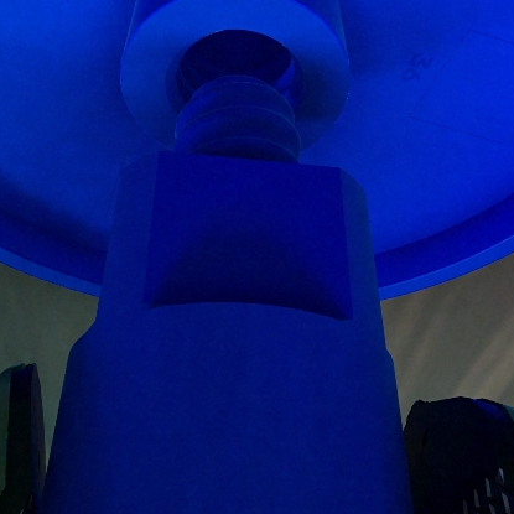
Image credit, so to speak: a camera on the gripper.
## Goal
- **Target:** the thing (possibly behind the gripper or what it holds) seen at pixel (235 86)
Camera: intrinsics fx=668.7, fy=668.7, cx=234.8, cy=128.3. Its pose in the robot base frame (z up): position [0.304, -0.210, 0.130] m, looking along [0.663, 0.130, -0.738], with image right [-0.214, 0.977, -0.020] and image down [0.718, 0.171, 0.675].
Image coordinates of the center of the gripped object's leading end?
[237, 106]
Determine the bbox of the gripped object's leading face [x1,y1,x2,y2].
[188, 71, 285, 137]
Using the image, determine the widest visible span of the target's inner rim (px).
137 px
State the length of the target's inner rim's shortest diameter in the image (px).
107 px
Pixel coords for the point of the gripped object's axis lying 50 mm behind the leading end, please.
[229, 381]
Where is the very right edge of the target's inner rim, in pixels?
[304, 88]
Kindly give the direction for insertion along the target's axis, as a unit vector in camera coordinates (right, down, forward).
[0.02, -0.68, 0.74]
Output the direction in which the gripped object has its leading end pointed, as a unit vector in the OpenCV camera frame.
[0.02, -0.76, 0.65]
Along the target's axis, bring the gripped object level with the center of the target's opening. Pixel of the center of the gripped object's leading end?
[237, 86]
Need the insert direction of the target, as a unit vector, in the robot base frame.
[0.00, 0.00, -1.00]
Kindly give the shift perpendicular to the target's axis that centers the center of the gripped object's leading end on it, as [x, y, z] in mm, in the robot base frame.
[0.1, -0.4, 0.0]
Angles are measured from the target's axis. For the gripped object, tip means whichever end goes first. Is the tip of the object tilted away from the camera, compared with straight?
No
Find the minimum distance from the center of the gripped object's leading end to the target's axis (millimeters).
0.4 mm
